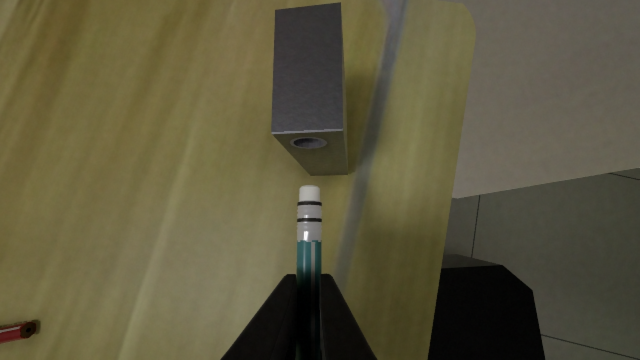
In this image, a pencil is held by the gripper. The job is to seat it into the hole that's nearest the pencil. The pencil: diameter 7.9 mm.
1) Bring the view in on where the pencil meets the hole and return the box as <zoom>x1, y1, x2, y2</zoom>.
<zoom>200, 120, 400, 320</zoom>
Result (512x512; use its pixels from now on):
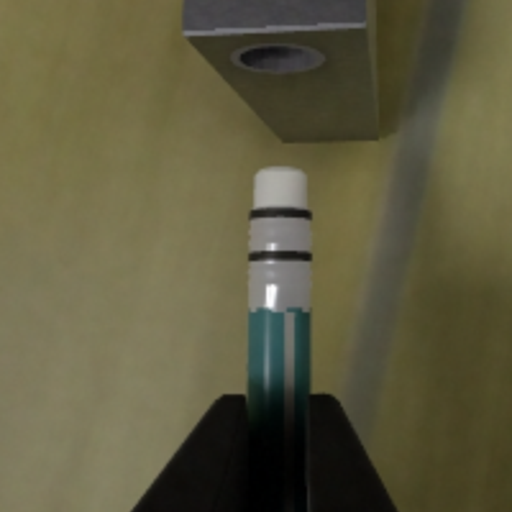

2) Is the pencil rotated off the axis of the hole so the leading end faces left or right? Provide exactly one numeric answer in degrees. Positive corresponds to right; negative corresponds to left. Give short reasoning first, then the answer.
Leading end at [280, 171]
30 mm back along its center line: [278, 421]
If it were straight, that would be at [279, 418]
The difference has a component of 0.8 px left
At about 8.43 px/mm, that's 0.8 / 8.43 = 0.1 mm
Its tail end leans asin(0.1 / 30) = 0° that way
=> 0

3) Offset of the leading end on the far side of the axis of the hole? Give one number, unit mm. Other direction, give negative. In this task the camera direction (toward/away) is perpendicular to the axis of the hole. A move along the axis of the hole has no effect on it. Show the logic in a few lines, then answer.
Leading end at [280, 171], hole at [277, 59]
Gap along the axis ≈ 14.9 mm
Pushed straight in, it lands at [281, 59]
Its miss has a component of 0.3 px to the far side
Scale that way ≈ 2.37 px/mm
Offset = 0.3 / 2.37 = 0.1 mm
=> 0.1

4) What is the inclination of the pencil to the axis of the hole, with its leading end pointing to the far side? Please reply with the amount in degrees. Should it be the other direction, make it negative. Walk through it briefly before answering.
If it were straight, the pencil would be seen about 82° from end-on
It's seen about 78° from end-on
Its tail end leans 82 - 78 = 4° to the near side, so its leading end points to the far side
=> 4

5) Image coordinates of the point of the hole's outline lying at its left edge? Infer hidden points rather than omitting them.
[238, 58]

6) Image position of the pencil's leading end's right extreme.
[306, 171]

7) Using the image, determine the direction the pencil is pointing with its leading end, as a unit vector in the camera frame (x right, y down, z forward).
[0.00, -0.97, 0.23]

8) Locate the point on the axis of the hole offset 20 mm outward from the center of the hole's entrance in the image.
[276, 211]
